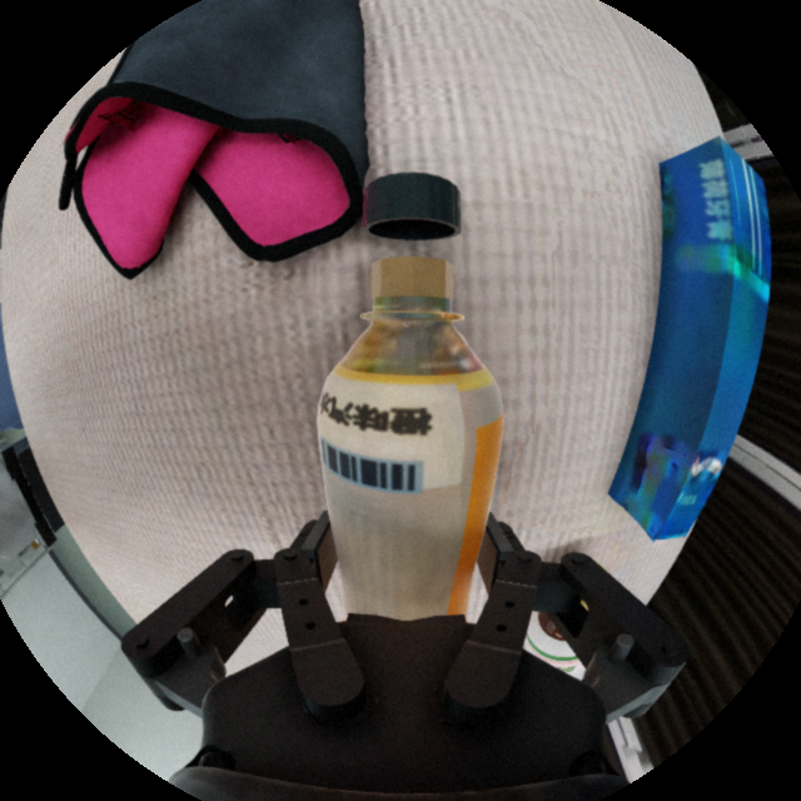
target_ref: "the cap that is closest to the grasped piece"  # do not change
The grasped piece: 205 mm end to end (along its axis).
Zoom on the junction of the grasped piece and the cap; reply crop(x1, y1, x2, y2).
crop(190, 110, 600, 520)
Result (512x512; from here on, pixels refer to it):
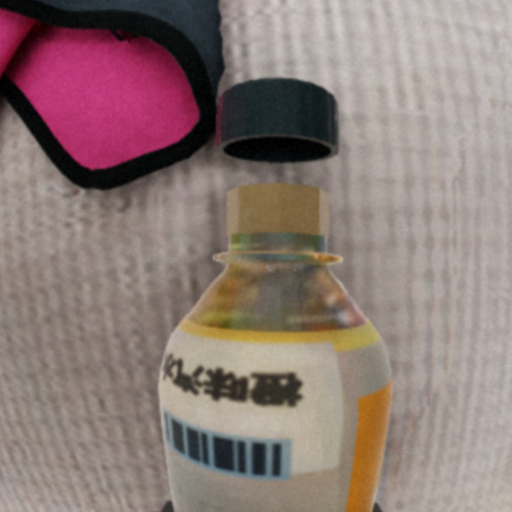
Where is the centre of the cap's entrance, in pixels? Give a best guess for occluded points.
[277, 151]
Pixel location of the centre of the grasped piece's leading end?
[278, 192]
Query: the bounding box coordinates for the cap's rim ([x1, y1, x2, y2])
[223, 136, 331, 162]
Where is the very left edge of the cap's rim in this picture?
[223, 151]
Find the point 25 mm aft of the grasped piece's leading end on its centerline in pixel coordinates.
[277, 288]
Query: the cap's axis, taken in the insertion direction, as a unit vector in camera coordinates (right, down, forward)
[0.01, -0.95, -0.30]
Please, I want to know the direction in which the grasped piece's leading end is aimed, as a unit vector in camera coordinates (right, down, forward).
[0.01, -0.96, -0.26]
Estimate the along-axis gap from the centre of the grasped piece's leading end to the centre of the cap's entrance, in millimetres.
11.3
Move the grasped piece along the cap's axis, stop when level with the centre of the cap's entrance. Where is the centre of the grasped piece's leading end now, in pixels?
[278, 150]
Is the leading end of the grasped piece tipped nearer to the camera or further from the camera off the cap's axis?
further
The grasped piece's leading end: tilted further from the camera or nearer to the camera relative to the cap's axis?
further
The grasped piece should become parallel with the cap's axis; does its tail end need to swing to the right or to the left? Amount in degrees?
0°
